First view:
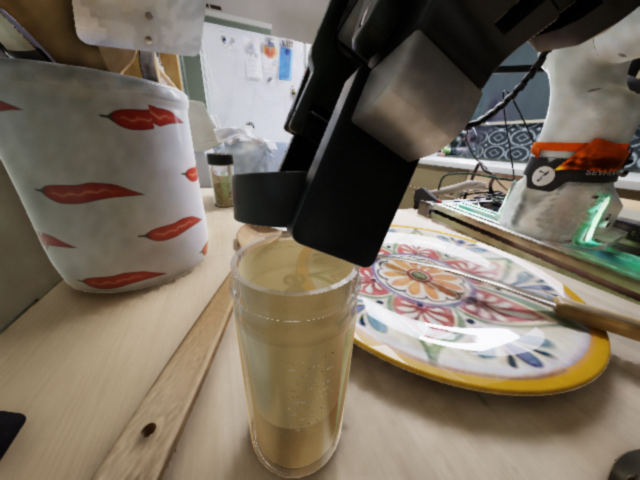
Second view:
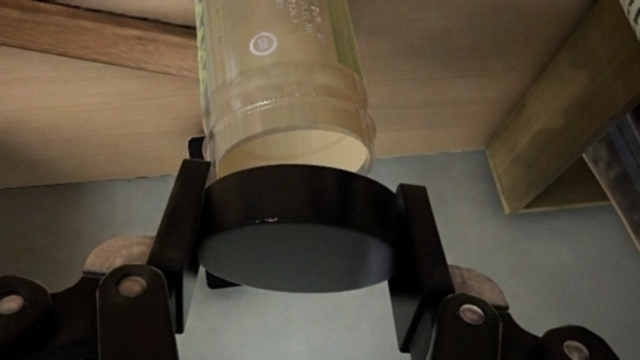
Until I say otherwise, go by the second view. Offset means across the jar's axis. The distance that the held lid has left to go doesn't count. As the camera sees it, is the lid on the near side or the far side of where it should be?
the near side

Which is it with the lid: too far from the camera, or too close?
Too close to the camera, 5.4 mm.

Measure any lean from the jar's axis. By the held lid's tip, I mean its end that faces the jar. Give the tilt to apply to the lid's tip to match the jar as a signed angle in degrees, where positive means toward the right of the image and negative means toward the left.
-10°

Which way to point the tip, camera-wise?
Toward the camera.

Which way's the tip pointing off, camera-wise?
Away from the camera.

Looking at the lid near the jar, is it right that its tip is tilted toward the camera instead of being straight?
No
